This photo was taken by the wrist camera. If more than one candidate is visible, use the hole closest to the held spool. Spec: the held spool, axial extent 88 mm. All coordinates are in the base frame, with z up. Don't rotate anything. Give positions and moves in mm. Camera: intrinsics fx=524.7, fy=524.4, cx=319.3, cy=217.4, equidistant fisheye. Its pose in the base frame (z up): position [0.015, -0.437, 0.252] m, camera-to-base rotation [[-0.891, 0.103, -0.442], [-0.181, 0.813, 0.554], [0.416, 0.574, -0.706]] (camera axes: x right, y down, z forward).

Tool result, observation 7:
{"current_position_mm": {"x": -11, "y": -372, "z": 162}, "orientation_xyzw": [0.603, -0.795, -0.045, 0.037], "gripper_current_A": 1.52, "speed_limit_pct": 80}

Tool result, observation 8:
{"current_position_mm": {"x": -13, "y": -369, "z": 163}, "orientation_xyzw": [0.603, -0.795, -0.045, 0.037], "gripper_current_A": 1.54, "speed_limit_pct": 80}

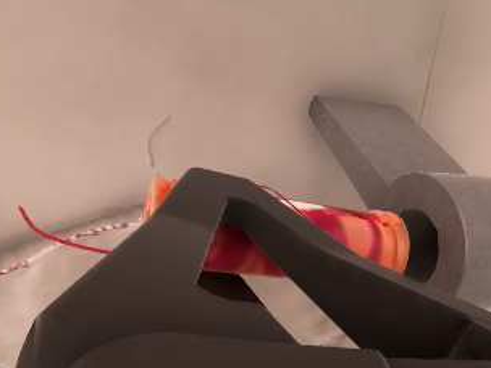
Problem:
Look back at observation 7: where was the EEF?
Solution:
{"x": -11, "y": -372, "z": 162}
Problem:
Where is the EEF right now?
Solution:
{"x": -13, "y": -369, "z": 163}
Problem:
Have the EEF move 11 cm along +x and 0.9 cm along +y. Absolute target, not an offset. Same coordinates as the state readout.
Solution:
{"x": 97, "y": -360, "z": 163}
